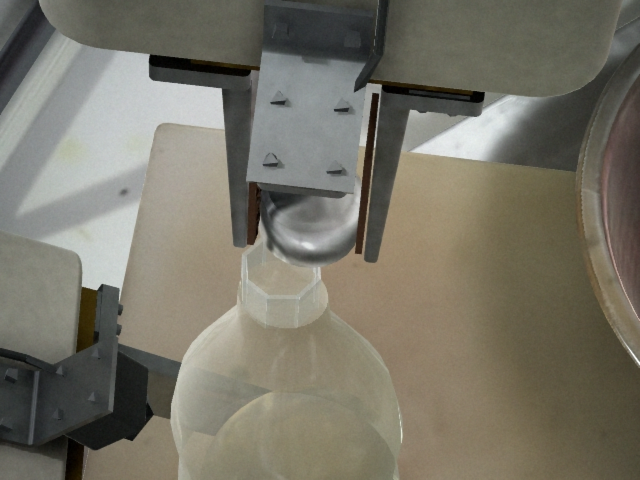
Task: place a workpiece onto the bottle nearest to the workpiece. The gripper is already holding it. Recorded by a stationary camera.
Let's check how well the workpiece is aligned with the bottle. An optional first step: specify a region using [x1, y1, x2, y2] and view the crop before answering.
[200, 90, 440, 330]
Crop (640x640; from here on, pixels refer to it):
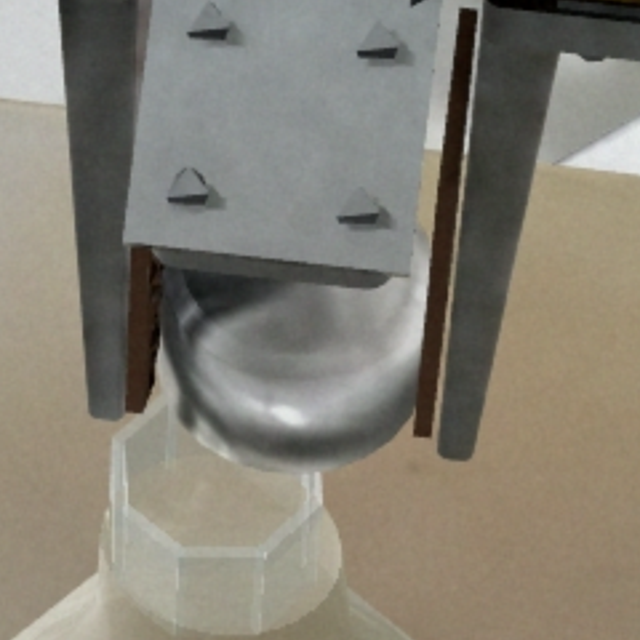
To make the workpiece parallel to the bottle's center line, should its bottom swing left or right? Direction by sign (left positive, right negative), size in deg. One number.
-0.8
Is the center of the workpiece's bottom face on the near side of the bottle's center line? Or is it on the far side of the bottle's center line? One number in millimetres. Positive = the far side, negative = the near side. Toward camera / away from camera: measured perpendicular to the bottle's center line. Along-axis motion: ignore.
12.2
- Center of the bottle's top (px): (216, 469)
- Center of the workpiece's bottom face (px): (290, 363)
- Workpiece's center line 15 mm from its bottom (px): (297, 284)
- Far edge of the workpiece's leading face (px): (295, 254)
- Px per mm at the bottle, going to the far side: 7.5
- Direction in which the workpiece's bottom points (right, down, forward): [-0.05, 0.57, 0.82]
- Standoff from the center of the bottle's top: 3.9 mm
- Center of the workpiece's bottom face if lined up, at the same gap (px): (217, 450)
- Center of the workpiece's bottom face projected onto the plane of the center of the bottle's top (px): (289, 382)
